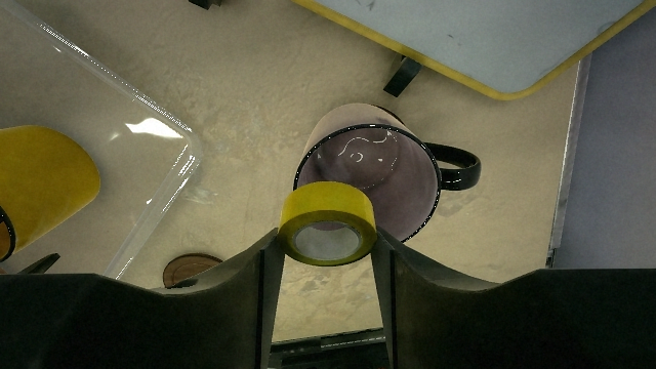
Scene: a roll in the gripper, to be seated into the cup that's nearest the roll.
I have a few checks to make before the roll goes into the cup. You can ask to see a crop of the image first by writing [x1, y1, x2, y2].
[160, 0, 510, 350]
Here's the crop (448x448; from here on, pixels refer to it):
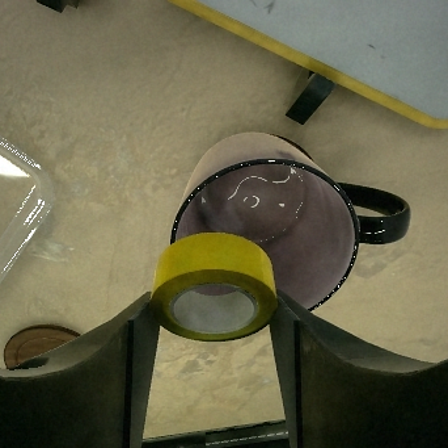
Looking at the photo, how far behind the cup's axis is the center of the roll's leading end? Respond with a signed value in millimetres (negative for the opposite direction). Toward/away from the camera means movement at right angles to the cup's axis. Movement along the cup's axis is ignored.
-7
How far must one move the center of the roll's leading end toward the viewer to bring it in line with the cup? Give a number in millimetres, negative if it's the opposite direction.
-7
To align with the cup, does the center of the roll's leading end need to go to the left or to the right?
Right
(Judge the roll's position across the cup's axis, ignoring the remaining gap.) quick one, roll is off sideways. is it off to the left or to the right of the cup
to the left
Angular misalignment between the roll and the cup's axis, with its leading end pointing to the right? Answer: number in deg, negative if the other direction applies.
2
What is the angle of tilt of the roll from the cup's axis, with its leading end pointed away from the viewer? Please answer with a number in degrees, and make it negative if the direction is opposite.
-17
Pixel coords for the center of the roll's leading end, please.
x=213, y=273
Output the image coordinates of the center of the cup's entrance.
x=263, y=250
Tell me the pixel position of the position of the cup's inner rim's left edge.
x=176, y=260
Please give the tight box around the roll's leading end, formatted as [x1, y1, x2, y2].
[155, 232, 272, 306]
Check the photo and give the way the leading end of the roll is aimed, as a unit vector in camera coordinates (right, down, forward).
[0.00, -0.70, 0.72]
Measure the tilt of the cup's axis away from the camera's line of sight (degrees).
30
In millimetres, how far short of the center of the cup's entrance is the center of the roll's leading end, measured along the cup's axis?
26 mm
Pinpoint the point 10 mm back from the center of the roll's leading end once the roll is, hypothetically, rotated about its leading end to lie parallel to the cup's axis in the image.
x=213, y=288
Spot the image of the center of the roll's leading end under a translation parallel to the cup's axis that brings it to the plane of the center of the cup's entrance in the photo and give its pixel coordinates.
x=214, y=243
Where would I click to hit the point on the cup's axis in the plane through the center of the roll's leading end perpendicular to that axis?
x=271, y=282
